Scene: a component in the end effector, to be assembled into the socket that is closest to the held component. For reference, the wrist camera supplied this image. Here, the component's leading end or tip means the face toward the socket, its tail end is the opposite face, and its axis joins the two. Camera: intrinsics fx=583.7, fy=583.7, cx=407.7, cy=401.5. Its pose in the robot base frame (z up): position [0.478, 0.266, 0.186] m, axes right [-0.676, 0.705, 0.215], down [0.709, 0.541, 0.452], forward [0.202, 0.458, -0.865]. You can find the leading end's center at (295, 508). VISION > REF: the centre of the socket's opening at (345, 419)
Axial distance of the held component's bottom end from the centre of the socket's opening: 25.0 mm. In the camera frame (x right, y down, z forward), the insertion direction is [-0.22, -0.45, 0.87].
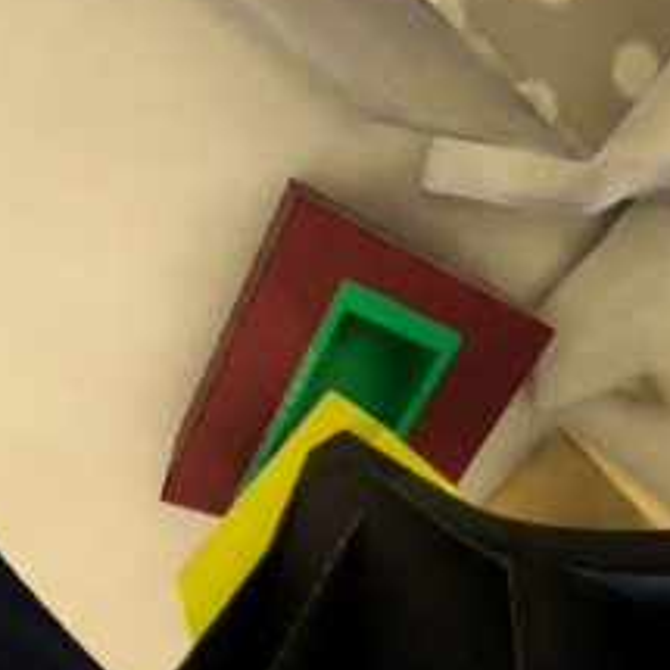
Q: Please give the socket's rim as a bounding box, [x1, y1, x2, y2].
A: [254, 308, 440, 512]
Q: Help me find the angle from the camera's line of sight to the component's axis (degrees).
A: 32.3
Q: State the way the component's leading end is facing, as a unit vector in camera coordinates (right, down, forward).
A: [-0.48, -0.28, 0.83]
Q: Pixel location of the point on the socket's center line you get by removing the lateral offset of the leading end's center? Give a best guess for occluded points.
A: (357, 466)
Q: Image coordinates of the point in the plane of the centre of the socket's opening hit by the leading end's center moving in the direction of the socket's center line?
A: (291, 456)
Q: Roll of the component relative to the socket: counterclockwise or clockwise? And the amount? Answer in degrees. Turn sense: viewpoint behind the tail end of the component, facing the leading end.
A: 19.5 degrees clockwise
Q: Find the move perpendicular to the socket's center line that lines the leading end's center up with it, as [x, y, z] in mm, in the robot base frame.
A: [-19.0, 4.6, 0.0]
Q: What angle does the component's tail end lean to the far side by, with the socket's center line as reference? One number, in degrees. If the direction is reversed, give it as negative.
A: -7.3
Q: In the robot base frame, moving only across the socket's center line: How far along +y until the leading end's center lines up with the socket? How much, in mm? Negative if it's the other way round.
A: 5
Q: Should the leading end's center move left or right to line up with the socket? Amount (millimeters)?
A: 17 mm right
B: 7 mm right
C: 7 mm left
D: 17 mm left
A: A
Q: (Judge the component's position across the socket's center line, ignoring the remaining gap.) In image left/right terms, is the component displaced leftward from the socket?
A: Yes
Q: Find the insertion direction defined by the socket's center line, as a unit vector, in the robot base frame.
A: [0.00, 0.00, -1.00]
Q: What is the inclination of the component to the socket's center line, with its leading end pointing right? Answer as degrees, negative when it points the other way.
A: -16.8
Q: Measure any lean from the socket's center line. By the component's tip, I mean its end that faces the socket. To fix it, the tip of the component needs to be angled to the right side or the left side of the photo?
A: It needs to be angled to the right side.
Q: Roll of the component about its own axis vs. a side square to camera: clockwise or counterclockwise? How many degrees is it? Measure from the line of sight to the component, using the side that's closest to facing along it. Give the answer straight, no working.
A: 16.7 degrees counterclockwise
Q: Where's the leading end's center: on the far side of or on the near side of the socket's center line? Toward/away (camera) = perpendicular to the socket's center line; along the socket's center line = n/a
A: far side
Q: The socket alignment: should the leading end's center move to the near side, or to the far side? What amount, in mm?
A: 9 mm to the near side
